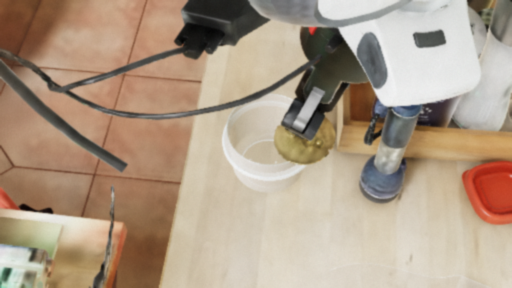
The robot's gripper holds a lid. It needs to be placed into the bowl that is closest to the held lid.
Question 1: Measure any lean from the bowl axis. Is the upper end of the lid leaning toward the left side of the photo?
Yes

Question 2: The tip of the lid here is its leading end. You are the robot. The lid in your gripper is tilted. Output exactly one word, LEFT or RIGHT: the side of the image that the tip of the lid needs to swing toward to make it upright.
LEFT

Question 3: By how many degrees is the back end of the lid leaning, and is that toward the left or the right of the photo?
8°, toward the left.

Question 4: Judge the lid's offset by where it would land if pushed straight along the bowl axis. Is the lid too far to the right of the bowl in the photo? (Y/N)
Y

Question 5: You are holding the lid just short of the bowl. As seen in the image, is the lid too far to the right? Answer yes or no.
Yes

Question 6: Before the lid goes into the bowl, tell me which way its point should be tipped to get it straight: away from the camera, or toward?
Toward

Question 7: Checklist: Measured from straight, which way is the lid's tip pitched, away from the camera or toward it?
The tip is pitched 4° away from the camera.

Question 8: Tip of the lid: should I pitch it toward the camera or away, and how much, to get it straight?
Toward, 4°

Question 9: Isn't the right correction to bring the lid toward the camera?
No
